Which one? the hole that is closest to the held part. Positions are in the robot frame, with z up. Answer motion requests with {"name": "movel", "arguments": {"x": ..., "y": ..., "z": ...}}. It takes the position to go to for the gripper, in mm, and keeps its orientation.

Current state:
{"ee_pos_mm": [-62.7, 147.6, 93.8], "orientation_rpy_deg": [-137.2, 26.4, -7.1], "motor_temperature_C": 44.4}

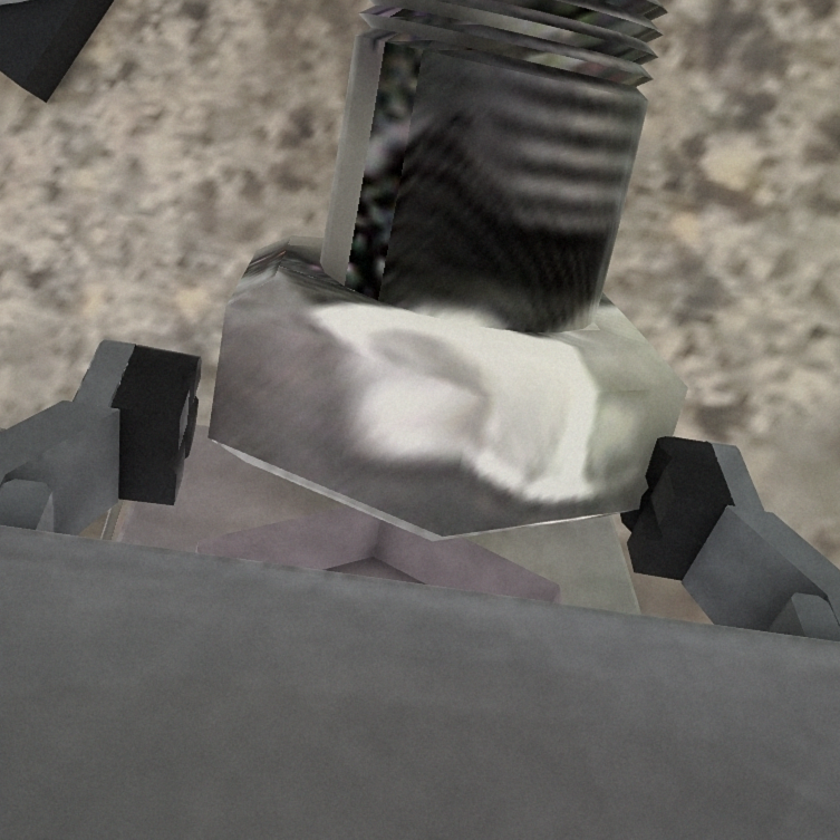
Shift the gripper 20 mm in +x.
{"name": "movel", "arguments": {"x": -42.7, "y": 147.6, "z": 93.8}}
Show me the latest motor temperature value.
44.4 C
